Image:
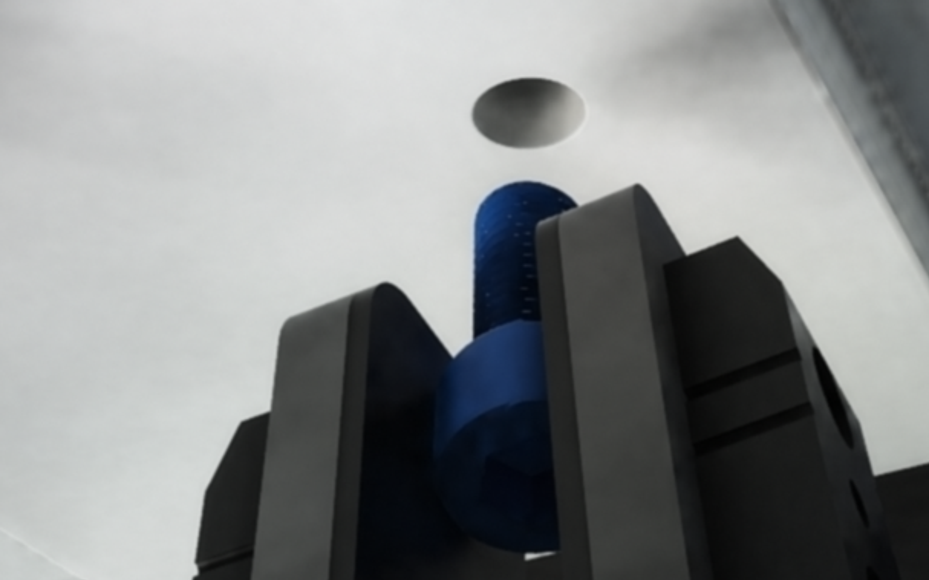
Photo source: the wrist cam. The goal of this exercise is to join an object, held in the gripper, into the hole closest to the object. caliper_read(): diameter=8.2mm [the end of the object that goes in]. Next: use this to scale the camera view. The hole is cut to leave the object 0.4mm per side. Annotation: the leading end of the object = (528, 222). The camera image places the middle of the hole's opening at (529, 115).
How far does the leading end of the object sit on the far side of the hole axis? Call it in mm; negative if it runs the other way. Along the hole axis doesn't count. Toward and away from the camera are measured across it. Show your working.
Leading end at (528, 222), hole at (529, 115)
Gap along the axis ≈ 12.8 mm
Pushed straight in, it lands at (524, 91)
Its miss has a component of 24.3 px toward the camera
Scale that way ≈ 7.86 px/mm
Offset = 24.3 / 7.86 = 3.1 mm
Answer: -3.1

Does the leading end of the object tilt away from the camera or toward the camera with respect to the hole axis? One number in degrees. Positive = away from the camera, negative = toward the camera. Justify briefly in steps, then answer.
If it were straight, the object would be seen about 55° from end-on
It's seen about 34° from end-on
Its back end leans 55 - 34 = 21° toward the camera, so its leading end points away from the camera
Answer: 21
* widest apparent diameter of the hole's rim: 112 px
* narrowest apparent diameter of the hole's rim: 69 px
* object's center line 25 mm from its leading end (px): (536, 445)
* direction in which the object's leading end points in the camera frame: [-0.06, -0.51, 0.86]
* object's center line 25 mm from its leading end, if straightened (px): (538, 530)
